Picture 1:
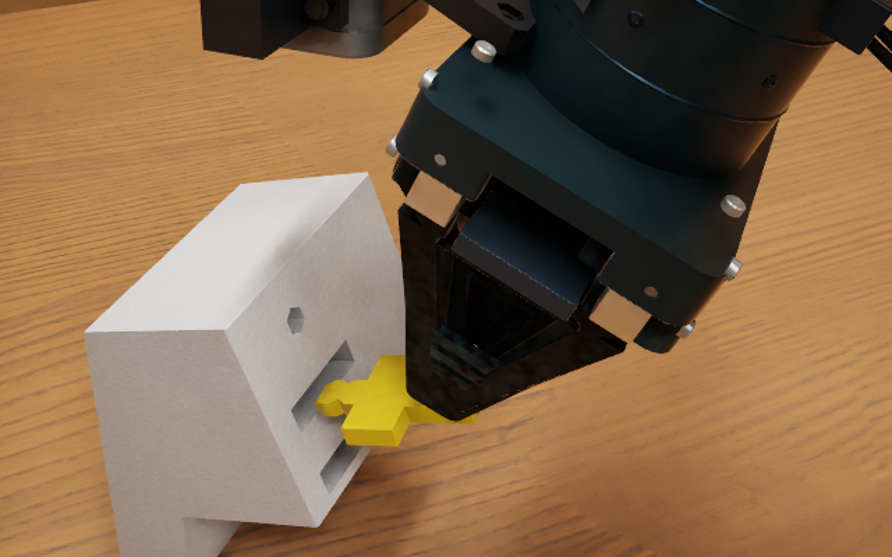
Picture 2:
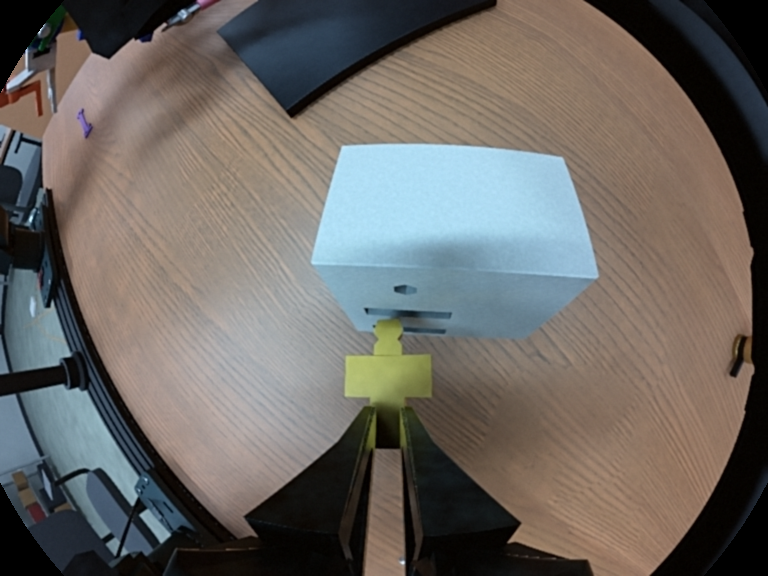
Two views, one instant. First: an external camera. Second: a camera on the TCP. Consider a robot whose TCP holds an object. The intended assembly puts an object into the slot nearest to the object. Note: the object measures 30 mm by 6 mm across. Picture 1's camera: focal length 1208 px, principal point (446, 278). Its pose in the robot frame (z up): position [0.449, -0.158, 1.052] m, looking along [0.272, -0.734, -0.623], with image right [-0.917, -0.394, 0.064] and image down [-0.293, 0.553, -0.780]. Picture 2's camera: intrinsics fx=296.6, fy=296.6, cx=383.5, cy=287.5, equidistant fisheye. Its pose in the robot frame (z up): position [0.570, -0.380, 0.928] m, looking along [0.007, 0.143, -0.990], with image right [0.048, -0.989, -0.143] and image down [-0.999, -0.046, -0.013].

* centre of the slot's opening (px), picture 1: (324, 385)
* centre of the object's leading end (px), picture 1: (320, 397)
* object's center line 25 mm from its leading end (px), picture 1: (404, 399)
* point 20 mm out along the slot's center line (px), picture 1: (385, 385)
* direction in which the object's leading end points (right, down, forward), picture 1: [-0.92, 0.02, 0.40]
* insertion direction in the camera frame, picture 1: [-0.87, 0.04, 0.49]
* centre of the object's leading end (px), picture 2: (389, 319)
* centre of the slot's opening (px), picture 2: (407, 313)
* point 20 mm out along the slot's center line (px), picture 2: (403, 367)
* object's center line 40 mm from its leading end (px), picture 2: (388, 431)
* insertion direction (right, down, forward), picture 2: [0.10, -0.91, 0.39]
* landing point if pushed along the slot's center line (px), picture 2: (389, 311)
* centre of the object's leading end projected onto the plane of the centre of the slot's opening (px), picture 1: (311, 397)
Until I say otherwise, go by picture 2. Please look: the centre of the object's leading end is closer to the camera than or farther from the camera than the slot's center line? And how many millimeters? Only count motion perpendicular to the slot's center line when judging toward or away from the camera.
0 mm
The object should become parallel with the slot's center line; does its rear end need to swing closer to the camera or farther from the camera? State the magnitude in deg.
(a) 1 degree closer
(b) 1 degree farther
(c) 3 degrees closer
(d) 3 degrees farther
c
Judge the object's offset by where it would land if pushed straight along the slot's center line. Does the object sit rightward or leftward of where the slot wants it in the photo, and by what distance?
Leftward, 7 mm
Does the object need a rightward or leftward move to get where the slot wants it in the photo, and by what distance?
Rightward, 7 mm
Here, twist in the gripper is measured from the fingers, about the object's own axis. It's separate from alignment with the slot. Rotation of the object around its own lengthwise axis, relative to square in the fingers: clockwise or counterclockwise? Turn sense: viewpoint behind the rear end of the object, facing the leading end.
counterclockwise
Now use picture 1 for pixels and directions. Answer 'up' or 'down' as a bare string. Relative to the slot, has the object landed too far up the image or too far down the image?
down
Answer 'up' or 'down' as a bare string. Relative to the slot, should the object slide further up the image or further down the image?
up
